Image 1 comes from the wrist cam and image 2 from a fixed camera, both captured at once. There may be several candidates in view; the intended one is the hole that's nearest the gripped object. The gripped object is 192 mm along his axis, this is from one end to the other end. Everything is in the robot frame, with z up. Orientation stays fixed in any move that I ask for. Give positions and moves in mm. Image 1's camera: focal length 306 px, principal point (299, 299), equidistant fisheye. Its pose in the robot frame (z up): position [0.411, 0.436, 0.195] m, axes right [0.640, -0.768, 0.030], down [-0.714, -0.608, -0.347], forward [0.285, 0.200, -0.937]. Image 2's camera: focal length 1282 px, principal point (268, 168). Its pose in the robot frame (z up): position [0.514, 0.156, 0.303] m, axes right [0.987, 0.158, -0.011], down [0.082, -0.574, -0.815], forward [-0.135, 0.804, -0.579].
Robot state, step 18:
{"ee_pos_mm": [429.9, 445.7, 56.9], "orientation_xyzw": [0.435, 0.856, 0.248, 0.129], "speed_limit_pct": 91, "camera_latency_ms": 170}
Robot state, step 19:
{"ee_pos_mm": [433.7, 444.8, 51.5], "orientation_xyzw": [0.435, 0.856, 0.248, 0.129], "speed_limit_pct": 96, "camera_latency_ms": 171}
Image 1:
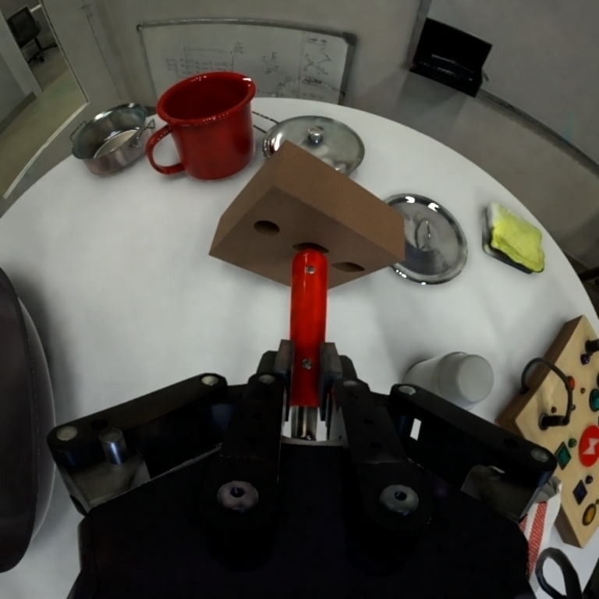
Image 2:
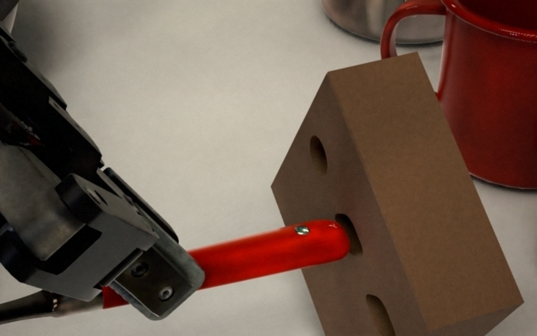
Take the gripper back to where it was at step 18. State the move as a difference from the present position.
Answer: [-3.8, 0.9, 5.4]
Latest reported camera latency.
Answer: 171 ms
